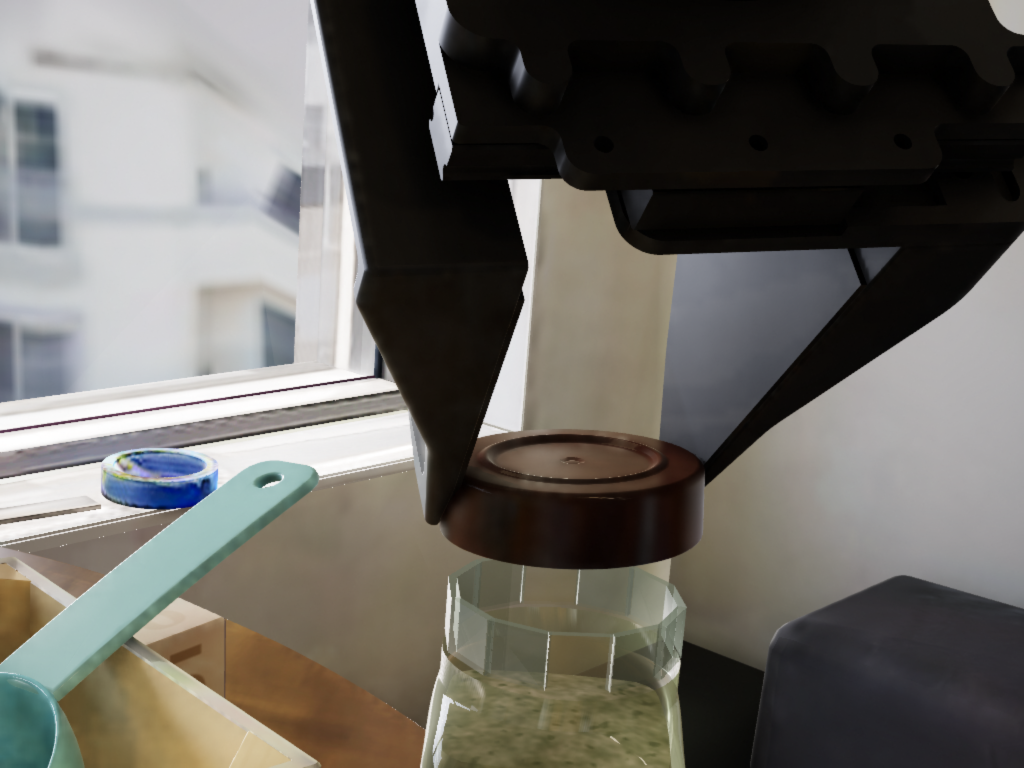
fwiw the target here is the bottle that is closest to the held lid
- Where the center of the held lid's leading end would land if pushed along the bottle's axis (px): x=567, y=563
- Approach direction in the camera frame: [-0.08, 0.97, 0.21]
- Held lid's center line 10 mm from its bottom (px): x=571, y=470
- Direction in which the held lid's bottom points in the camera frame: [-0.01, 0.98, 0.21]
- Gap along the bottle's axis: 7 mm
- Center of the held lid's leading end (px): x=570, y=527

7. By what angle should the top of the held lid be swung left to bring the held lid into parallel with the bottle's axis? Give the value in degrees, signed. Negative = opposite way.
-4

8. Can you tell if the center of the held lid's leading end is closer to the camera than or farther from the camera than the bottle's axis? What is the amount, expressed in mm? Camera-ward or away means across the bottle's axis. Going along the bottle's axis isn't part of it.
Farther, 14 mm

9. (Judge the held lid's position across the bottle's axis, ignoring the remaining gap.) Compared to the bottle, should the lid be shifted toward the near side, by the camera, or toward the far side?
Toward the near side, 14 mm.
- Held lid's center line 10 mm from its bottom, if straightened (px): x=575, y=470
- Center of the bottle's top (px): x=566, y=591
